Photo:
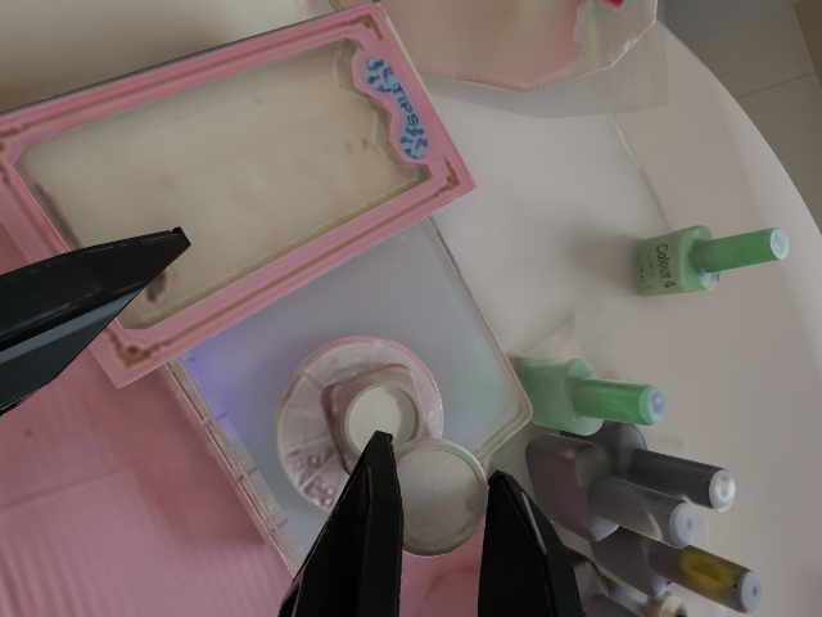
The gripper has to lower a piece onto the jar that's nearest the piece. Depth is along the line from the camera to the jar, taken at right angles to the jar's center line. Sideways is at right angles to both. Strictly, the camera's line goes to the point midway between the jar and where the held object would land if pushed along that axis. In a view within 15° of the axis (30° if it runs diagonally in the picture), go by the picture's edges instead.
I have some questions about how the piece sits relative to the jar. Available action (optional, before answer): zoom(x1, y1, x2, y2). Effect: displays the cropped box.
zoom(250, 247, 620, 617)
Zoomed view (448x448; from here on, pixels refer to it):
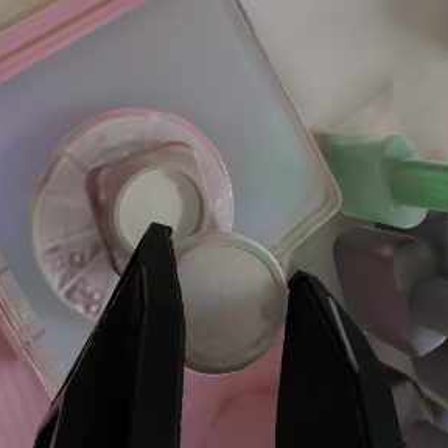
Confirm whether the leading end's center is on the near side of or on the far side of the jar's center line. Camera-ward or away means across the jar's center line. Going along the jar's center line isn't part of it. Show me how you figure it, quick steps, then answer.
Leading end at [214, 297], jar at [163, 211]
Gap along the axis ≈ 17.6 mm
Pushed straight on, it lands at [184, 278]
Its miss has a component of 47.8 px to the far side
Scale that way ≈ 3.6 px/mm
Offset = 47.8 / 3.6 = 13.3 mm
=> Far side
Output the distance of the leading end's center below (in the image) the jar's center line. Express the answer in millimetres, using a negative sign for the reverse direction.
12.1
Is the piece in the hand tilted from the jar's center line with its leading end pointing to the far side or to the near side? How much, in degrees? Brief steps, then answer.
If it were straight, the piece would be seen about 30° from end-on
It's seen about 24° from end-on
Its back end leans 30 - 24 = 6° to the near side, so its leading end points to the far side
=> Far side, 6°
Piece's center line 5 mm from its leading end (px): [221, 304]
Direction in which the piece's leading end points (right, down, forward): [-0.27, 0.08, 0.96]
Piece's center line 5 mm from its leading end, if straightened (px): [224, 303]
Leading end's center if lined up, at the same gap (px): [191, 222]
